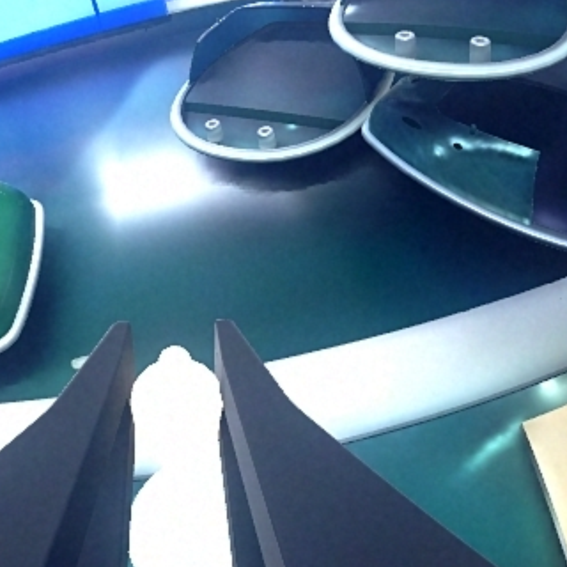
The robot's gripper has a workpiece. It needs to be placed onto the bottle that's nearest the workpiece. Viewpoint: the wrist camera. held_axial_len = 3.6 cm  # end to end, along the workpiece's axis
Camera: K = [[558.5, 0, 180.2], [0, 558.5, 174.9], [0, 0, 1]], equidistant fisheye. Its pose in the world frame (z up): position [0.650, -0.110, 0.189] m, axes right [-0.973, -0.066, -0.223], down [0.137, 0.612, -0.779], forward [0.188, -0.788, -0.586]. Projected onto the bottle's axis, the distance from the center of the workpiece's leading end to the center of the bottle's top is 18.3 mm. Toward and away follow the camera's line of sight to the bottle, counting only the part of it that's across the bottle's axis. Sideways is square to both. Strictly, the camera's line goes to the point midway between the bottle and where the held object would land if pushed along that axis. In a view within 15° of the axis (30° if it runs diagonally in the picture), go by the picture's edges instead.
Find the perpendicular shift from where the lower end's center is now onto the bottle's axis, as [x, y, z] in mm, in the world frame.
[1.1, 8.5, 0.0]

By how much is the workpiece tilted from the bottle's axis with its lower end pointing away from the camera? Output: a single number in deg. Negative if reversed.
13.3

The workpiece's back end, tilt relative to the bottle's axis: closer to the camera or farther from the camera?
closer

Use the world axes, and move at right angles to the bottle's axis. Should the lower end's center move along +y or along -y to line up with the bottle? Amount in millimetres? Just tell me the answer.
8.5 mm +y

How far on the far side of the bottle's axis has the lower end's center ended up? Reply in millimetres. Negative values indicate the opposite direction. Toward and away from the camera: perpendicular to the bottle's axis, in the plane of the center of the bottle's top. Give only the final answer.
6.7

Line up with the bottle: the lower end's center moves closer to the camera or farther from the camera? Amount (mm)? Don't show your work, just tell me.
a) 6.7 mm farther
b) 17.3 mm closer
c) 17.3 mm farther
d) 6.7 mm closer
d

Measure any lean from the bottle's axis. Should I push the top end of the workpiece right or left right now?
Left

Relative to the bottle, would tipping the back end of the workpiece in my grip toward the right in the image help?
No

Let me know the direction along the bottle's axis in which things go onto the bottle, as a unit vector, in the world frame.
[0.00, 0.00, -1.00]

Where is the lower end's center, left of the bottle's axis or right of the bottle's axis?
right

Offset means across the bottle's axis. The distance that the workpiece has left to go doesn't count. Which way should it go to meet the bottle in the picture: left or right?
Left
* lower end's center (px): (178, 428)
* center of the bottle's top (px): (189, 495)
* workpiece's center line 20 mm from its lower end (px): (173, 393)
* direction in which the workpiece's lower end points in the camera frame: [0.03, 0.69, 0.72]
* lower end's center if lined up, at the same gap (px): (169, 465)
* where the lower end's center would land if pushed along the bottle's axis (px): (196, 462)
